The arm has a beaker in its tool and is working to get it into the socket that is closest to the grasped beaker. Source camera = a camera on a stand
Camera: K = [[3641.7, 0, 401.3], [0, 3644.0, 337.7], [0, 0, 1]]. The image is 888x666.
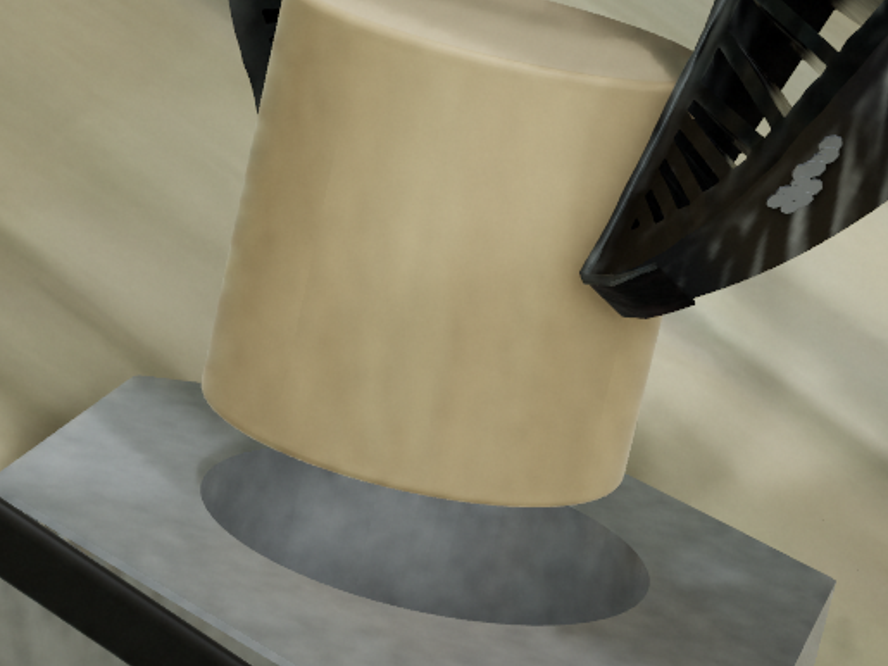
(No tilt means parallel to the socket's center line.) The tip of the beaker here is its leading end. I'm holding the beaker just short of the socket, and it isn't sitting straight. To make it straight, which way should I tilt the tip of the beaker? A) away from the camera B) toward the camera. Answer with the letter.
A

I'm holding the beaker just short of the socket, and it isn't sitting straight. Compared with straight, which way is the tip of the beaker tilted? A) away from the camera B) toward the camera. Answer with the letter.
B

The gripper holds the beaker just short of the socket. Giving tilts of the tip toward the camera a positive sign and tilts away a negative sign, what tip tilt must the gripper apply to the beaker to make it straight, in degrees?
-2°

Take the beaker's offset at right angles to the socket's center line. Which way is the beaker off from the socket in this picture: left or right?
left

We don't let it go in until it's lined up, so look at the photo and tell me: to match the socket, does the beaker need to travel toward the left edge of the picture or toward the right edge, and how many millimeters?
Toward the right edge, 5 mm

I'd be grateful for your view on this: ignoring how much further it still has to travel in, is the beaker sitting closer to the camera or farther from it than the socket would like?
farther

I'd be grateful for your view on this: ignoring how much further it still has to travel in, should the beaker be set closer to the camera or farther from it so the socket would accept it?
closer

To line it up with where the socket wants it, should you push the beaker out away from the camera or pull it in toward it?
Pull in
